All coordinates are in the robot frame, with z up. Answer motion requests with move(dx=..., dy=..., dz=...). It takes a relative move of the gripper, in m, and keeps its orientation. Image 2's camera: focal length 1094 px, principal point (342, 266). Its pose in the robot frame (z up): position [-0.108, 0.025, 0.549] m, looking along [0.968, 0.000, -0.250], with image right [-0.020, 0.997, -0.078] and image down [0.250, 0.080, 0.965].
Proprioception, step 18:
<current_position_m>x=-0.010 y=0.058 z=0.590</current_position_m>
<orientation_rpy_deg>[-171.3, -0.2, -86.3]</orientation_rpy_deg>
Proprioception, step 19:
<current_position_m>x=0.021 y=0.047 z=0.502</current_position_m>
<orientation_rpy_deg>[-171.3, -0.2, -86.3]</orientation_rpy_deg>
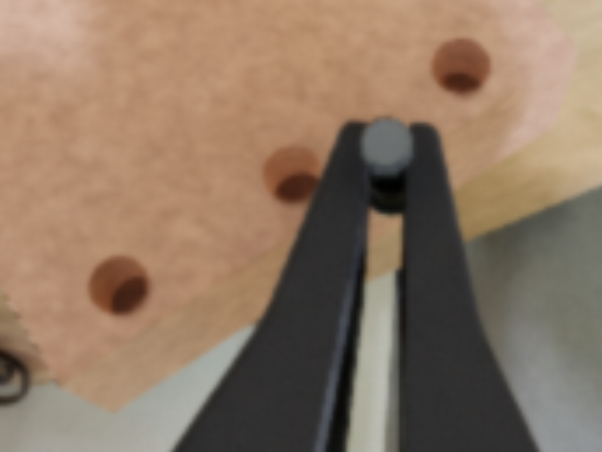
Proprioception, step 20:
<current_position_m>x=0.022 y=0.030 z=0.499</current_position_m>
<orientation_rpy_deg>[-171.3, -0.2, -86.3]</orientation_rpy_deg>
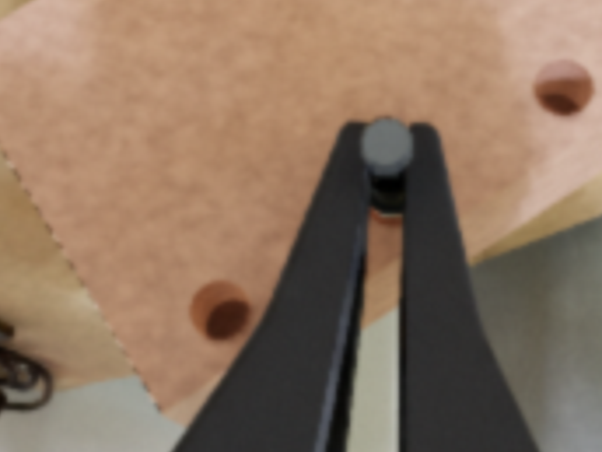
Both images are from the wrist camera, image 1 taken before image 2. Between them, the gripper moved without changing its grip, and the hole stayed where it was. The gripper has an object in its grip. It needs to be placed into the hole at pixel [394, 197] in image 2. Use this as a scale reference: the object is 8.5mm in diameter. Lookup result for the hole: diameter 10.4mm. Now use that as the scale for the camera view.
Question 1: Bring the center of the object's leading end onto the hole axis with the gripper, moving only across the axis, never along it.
move(dx=0.000, dy=0.000, dz=-0.007)
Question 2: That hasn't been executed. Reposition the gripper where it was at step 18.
move(dx=-0.032, dy=0.028, dz=0.091)
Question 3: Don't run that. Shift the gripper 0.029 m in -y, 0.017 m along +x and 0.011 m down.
move(dx=0.017, dy=-0.029, dz=-0.011)
